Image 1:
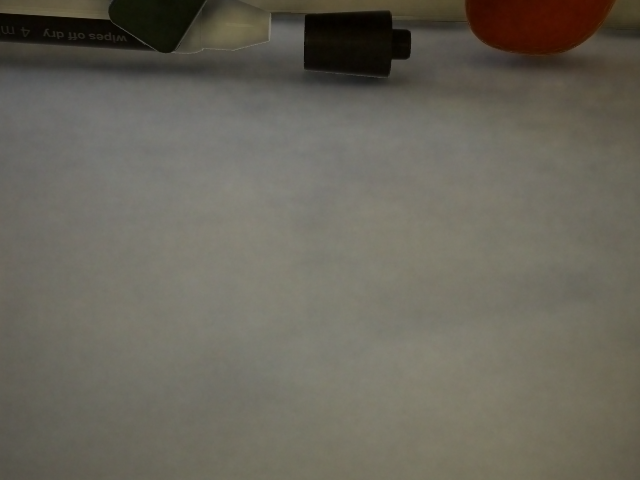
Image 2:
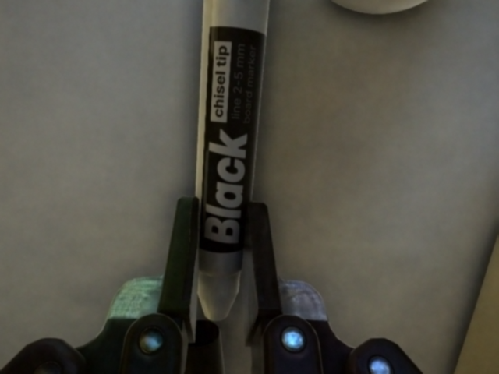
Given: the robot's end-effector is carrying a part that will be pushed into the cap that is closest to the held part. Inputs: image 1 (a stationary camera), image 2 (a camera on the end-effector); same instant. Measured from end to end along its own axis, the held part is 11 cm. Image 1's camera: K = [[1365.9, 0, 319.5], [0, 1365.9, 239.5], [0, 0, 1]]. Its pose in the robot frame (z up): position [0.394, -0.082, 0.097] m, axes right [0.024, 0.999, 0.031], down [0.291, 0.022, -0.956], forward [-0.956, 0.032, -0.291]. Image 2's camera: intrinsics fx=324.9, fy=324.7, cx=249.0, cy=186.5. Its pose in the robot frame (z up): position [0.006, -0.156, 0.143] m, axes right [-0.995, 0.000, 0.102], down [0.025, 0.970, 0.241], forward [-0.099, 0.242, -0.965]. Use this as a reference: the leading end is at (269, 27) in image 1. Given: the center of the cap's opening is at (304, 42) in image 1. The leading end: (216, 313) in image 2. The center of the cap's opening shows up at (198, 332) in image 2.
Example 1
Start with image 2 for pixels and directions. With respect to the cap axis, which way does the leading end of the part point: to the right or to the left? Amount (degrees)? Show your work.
Leading end at (216, 313)
50 mm back along its center line: (225, 175)
If it were straight, that would be at (212, 174)
The difference has a component of 12.6 px to the right
At about 3.19 px/mm, that's 12.6 / 3.19 = 3.9 mm
Its tail end leans asin(3.9 / 50) = 4° that way, so its leading end points to the left
Answer: Left, 4 degrees
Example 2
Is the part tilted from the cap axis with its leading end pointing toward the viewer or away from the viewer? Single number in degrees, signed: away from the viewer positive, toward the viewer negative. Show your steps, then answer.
If it were straight, the part would be seen about 55° from end-on
It's seen about 54° from end-on
Its tail end leans 55 - 54 = 1° toward the viewer, so its leading end points away from the viewer
Answer: 1
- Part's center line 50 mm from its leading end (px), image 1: (94, 16)
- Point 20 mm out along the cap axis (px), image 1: (232, 40)
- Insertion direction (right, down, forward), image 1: [1.00, 0.02, 0.03]
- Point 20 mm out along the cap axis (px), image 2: (196, 283)
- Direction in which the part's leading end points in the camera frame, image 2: [-0.08, 0.96, 0.26]
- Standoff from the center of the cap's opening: 9.7 mm
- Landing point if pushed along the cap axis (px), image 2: (216, 337)
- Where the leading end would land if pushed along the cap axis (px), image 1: (304, 27)
